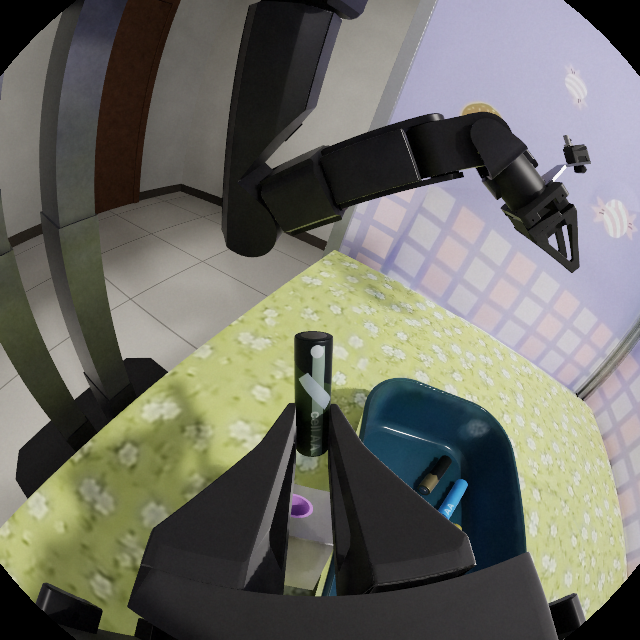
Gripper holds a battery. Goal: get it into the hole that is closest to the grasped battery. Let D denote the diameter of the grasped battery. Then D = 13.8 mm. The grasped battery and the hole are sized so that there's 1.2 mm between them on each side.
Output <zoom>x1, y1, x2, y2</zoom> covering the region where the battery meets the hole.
<zoom>150, 280, 450, 580</zoom>
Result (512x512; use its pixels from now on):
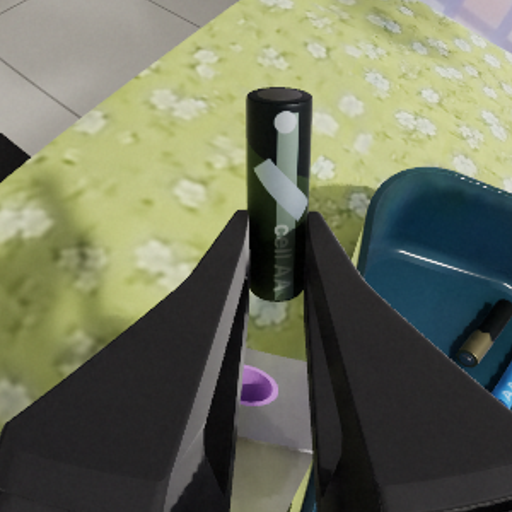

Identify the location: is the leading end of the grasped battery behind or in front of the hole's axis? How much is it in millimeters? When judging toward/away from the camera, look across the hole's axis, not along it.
in front, 6 mm

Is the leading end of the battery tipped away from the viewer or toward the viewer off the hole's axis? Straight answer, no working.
away

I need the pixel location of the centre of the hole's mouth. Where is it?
[244, 384]

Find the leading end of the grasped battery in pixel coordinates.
[276, 289]

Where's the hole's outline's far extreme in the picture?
[249, 369]

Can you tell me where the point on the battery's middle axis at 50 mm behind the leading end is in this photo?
[279, 96]

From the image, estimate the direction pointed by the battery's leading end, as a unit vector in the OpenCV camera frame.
[-0.02, 0.98, 0.21]

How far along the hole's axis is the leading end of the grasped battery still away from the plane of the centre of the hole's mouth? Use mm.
36 mm

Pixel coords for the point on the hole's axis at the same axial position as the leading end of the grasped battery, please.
[275, 280]

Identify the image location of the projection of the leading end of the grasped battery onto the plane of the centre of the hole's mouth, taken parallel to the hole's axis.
[244, 395]
